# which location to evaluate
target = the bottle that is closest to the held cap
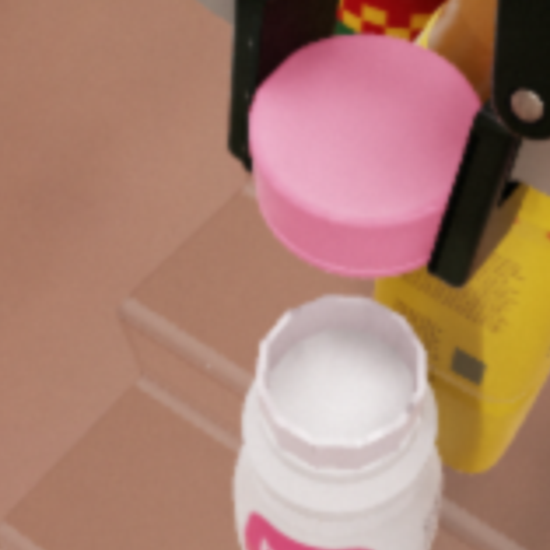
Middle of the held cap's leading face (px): (367, 184)
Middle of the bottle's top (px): (342, 366)
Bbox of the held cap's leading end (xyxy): [257, 98, 473, 281]
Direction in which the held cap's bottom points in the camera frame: [-0.11, 0.47, 0.88]
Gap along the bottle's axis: 30.6 mm
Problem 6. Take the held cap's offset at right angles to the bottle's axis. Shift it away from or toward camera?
Toward
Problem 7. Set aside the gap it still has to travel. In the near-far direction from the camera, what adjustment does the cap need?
Move it nearer the camera.
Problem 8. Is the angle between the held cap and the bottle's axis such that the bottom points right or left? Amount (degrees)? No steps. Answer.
Right, 0.7 degrees
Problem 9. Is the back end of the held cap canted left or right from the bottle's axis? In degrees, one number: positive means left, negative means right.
0.7
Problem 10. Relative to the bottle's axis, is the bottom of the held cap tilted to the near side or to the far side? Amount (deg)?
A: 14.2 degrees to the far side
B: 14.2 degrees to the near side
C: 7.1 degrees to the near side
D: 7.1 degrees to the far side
D
